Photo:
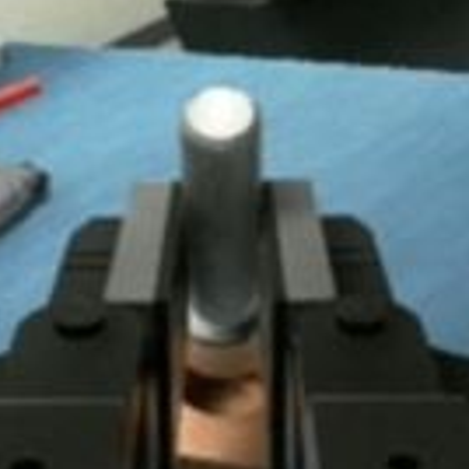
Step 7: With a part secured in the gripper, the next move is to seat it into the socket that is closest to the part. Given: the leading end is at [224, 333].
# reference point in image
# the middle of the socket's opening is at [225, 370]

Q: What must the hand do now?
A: Swing the part's rear end 12° away from the camera, pivoting on its leading end. Move the part 1.9 mm toward the camera. Then guide it straight in.
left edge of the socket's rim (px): [168, 371]
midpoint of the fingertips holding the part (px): [222, 271]
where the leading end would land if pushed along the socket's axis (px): [224, 360]
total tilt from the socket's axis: 12°
